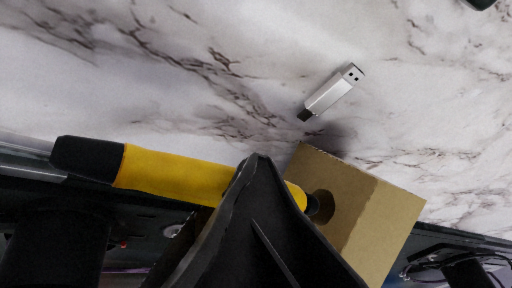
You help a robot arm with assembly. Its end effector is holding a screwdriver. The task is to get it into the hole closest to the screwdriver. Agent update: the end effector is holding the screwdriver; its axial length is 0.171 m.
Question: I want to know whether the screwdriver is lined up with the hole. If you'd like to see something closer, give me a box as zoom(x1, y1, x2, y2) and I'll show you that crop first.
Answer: zoom(270, 170, 370, 270)
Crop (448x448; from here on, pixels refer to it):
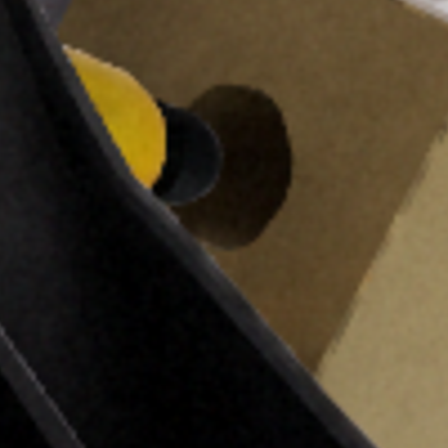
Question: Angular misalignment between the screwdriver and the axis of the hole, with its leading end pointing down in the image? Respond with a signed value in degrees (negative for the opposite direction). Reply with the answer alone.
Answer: -2.5
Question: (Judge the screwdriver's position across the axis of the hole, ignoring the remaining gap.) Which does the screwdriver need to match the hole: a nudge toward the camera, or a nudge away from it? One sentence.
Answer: It needs a nudge away from the camera.
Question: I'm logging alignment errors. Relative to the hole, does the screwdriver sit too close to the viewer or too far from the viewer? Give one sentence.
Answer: It sits too close to the viewer.
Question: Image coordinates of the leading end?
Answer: (197, 161)
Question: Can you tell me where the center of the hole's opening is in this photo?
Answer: (225, 165)
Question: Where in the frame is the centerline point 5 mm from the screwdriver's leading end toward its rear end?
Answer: (170, 155)
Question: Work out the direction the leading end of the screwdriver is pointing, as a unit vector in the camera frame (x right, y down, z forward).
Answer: [0.80, 0.27, 0.54]
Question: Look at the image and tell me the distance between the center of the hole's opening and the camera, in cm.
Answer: 17.5 cm
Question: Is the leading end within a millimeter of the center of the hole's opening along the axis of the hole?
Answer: no
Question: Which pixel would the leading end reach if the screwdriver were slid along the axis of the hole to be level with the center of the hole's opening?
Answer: (265, 180)
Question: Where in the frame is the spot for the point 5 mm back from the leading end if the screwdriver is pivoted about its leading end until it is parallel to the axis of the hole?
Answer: (169, 153)
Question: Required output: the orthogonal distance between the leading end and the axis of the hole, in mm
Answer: 7.3
